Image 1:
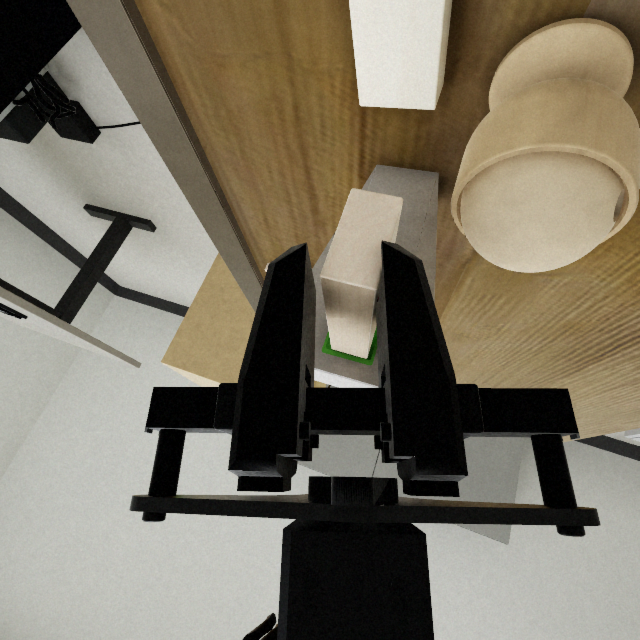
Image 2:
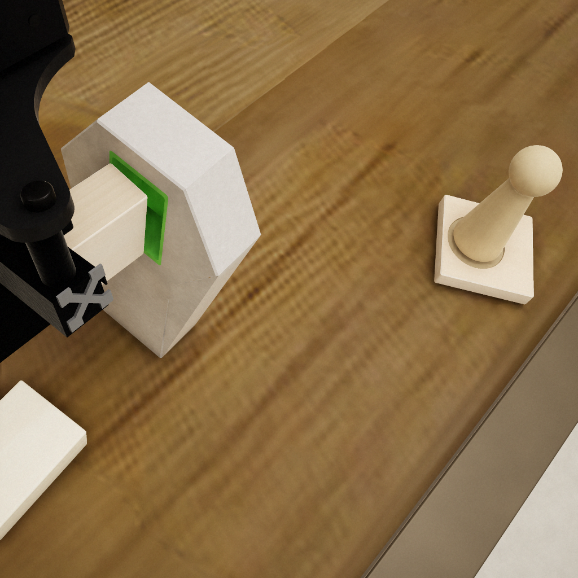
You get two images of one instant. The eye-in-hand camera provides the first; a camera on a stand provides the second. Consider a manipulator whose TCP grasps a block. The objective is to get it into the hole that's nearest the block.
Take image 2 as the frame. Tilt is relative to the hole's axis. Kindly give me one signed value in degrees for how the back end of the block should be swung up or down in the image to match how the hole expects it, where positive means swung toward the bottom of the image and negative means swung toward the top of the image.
+3.9°
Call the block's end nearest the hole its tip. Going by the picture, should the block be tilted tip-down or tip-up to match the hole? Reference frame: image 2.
tip-up
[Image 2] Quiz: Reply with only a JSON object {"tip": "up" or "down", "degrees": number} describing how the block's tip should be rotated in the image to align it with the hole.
{"tip": "up", "degrees": 3.9}
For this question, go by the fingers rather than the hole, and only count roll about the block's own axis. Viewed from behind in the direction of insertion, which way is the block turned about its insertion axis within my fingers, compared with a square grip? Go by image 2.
Clockwise
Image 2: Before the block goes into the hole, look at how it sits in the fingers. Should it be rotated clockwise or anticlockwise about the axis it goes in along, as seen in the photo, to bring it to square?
It should be rotated anticlockwise.
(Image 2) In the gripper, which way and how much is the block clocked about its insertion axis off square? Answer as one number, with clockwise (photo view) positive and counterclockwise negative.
16.7°
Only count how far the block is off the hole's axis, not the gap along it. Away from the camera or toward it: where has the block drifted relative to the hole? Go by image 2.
Toward it
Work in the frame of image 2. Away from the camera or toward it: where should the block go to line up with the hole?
Away from it
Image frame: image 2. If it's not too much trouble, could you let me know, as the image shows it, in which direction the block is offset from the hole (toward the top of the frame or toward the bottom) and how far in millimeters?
Toward the top of the frame, 1.9 mm
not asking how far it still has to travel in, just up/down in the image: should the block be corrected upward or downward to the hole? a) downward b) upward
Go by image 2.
a
